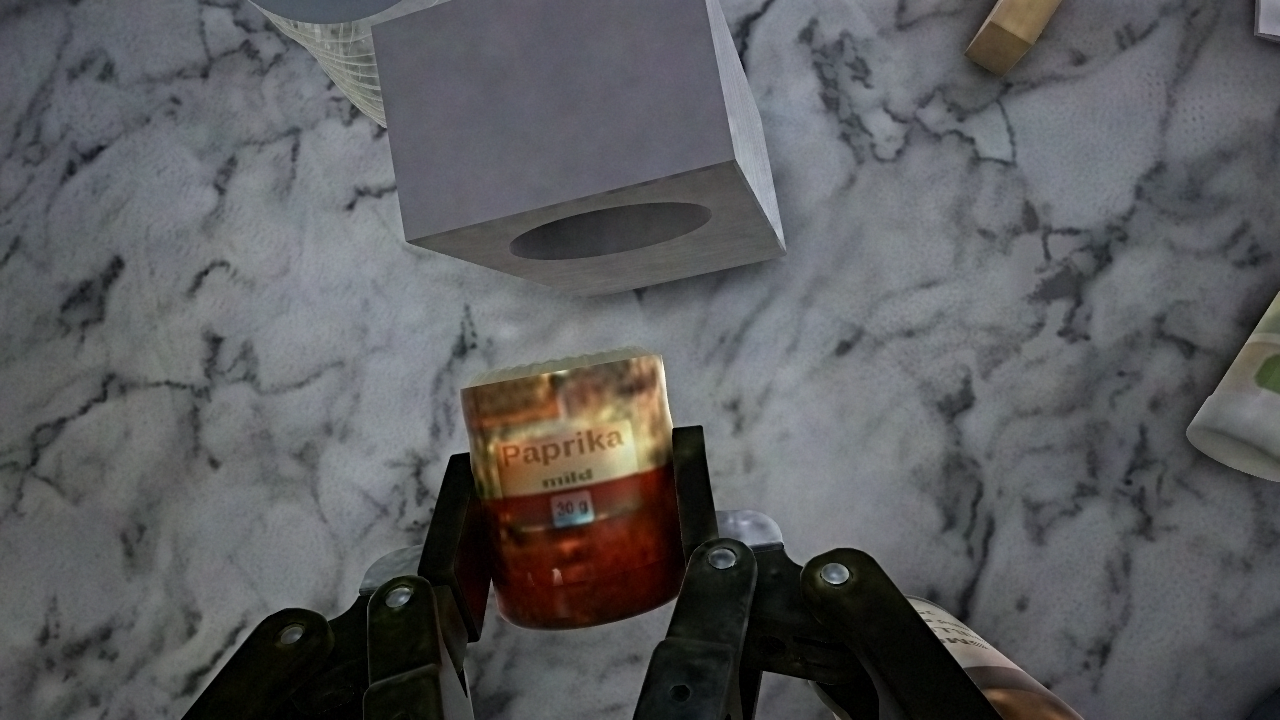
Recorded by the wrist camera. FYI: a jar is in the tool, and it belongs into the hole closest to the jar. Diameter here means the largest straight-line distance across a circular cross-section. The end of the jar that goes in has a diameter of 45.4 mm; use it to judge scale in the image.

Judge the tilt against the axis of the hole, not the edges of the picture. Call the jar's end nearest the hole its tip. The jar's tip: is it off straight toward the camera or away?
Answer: Toward, by 3.4°.
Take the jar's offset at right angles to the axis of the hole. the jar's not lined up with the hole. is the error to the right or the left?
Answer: to the left
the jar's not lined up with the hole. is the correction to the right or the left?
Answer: to the right
